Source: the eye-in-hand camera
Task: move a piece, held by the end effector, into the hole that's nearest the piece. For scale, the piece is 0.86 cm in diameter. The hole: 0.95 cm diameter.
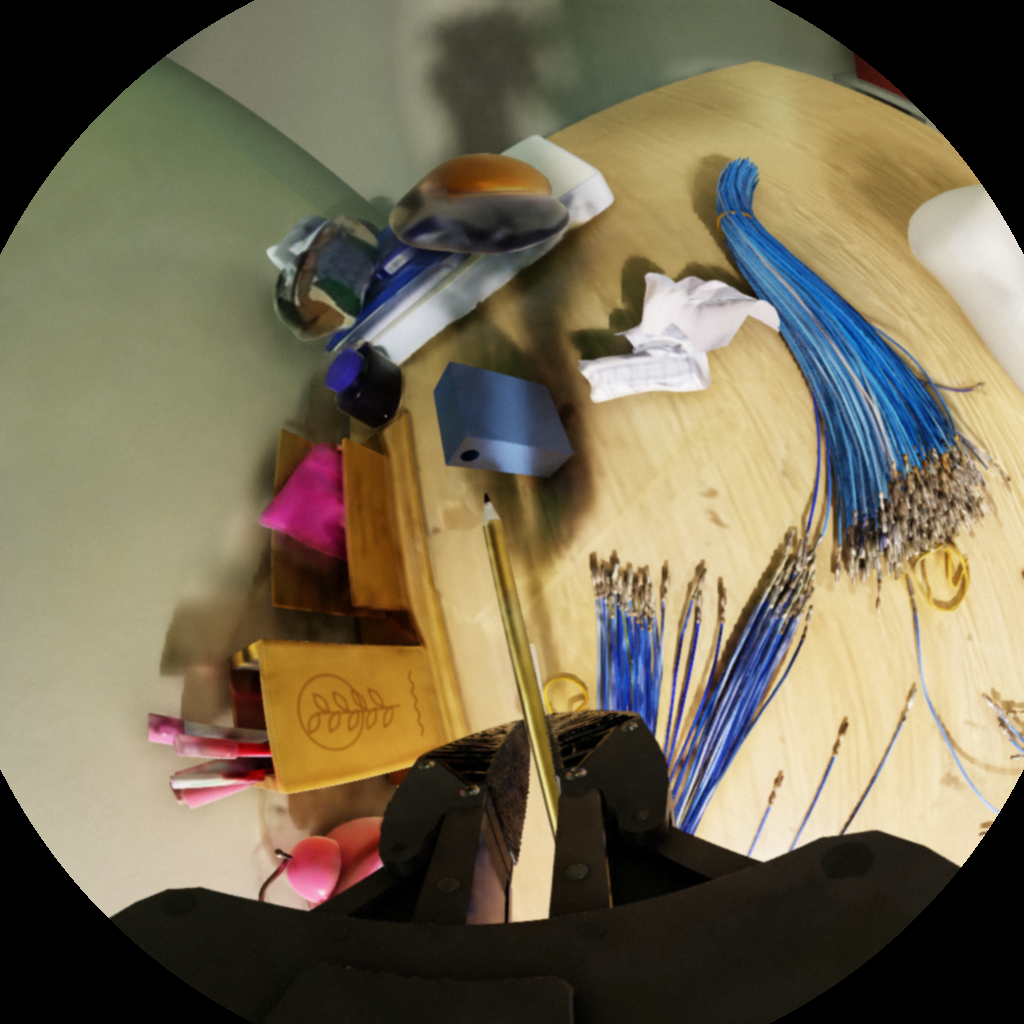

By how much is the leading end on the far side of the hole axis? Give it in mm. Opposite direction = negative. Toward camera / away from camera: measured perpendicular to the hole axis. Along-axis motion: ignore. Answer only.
-6.0

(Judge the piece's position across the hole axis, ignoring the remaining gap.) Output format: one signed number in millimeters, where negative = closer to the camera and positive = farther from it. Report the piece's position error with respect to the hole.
-6.0

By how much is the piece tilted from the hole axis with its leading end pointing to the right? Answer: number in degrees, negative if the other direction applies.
1

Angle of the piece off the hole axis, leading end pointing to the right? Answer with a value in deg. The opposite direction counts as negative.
1

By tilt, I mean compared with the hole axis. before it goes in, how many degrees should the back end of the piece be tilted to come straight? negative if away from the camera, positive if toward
+4°
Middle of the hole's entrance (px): (469, 455)
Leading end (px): (485, 493)
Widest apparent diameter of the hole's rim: 19 px
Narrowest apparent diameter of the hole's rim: 11 px
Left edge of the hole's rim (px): (460, 457)
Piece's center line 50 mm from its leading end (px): (509, 604)
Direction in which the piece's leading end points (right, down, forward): [-0.21, -0.91, 0.36]
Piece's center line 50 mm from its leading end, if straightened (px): (511, 601)
